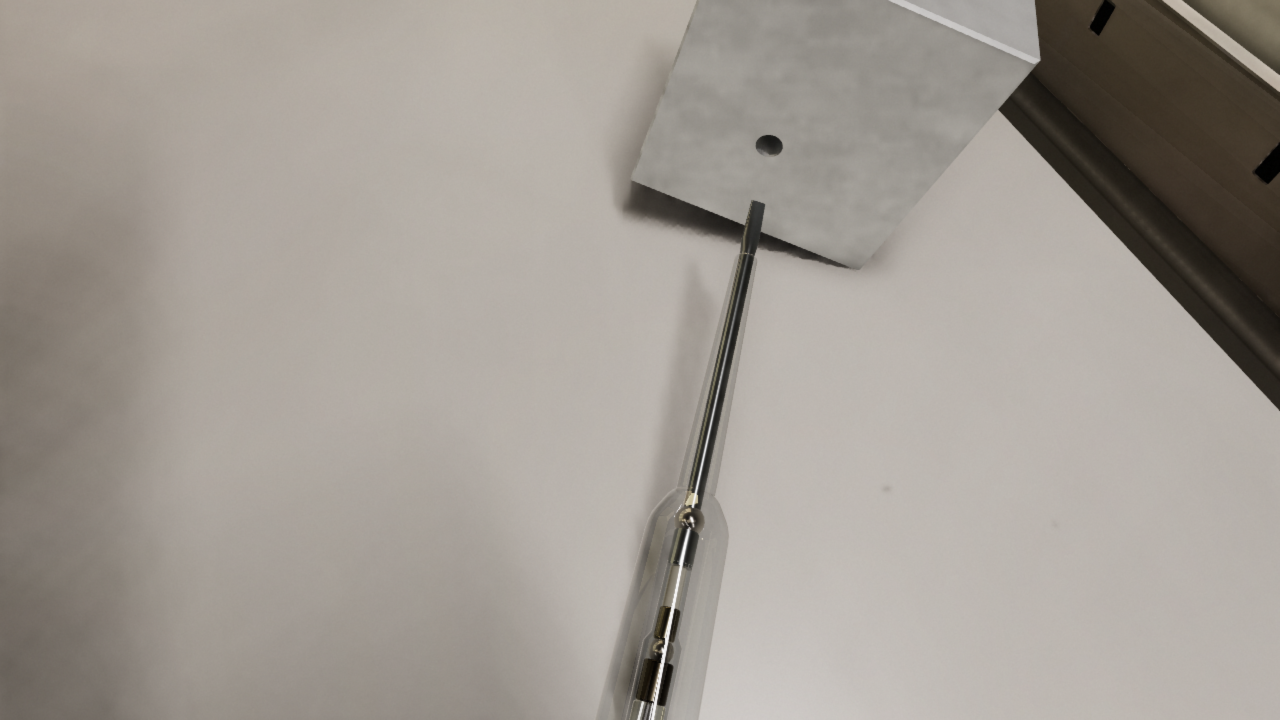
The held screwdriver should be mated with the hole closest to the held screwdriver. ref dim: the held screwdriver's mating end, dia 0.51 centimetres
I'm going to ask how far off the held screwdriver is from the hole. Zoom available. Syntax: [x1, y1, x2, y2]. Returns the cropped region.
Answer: [630, 60, 900, 330]
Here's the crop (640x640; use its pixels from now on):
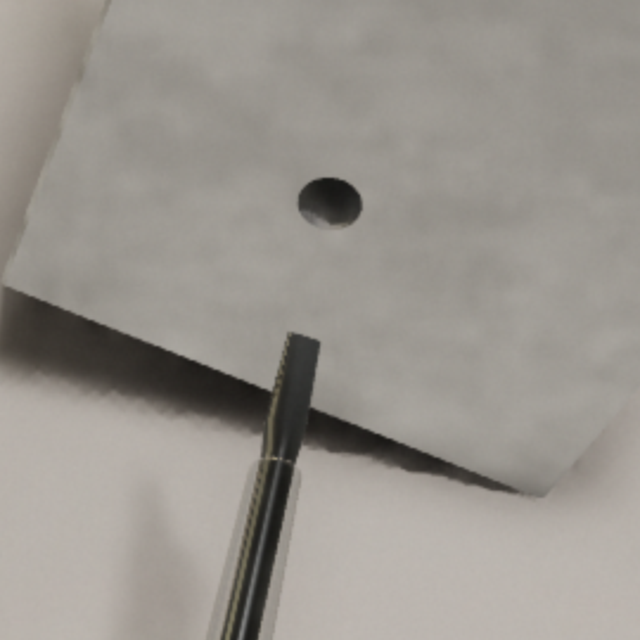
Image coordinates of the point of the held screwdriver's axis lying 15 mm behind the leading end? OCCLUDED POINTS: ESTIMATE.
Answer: [272, 486]
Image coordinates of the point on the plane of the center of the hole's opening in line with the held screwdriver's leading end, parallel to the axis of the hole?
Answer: [337, 191]
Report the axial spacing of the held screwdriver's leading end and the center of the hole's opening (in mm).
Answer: 19.3 mm
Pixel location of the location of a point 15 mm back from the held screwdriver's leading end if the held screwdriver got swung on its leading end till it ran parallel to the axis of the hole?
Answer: [275, 465]
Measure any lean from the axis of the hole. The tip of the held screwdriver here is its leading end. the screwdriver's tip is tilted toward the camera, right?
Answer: yes
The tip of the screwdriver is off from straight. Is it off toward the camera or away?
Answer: toward
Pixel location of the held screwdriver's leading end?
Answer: [304, 337]
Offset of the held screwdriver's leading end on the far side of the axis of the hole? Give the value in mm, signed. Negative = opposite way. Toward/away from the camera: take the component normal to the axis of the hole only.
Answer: -1.5
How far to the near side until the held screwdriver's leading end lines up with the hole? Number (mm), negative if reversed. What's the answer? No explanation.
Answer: -1.5
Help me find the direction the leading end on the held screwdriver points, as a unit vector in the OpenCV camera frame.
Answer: [0.24, -0.89, 0.40]
